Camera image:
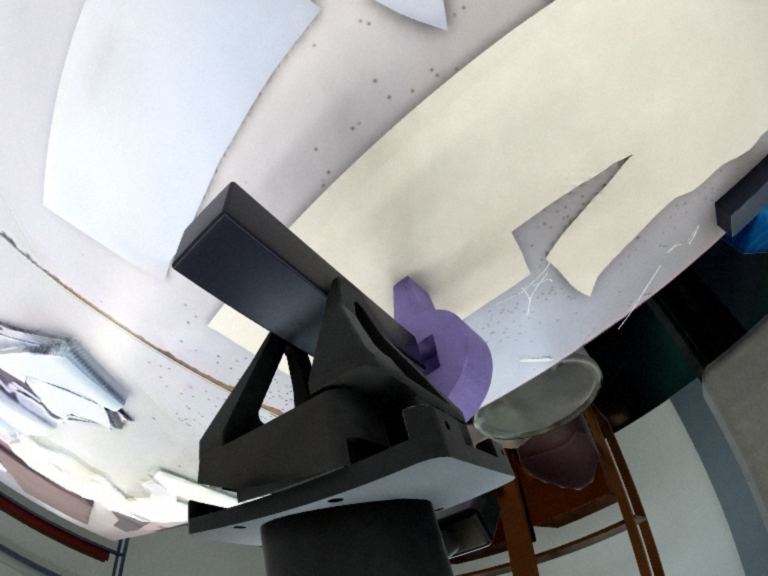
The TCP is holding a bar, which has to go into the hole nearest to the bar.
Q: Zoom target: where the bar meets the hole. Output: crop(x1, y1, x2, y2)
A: crop(220, 190, 520, 490)
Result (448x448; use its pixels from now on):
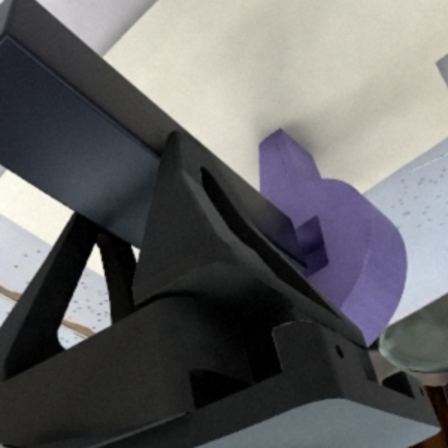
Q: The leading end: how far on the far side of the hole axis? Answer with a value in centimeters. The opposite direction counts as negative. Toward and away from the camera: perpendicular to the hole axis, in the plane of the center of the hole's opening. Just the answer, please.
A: 0.38
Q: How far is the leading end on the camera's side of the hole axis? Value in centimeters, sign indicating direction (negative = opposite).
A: -0.38
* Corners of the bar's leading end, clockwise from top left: (227, 256), (291, 218), (309, 268), (240, 307)
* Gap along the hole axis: 0.65 cm
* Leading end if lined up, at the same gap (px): (279, 252)
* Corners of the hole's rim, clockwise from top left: (255, 255), (317, 214), (329, 264), (260, 305)
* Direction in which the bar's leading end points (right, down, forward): [0.56, 0.51, 0.65]
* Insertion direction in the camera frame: [0.68, 0.55, 0.48]
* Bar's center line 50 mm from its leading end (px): (191, 211)
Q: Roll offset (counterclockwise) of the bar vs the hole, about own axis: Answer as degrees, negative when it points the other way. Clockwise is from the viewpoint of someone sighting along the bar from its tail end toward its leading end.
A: 3
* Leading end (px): (266, 262)
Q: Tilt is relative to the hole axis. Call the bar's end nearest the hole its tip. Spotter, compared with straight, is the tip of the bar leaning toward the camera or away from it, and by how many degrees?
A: Away from the camera, 13°
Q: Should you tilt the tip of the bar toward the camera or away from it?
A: toward
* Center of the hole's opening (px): (289, 259)
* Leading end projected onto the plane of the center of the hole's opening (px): (276, 269)
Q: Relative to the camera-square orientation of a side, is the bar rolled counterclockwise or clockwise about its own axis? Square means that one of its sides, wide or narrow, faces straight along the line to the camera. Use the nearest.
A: Clockwise
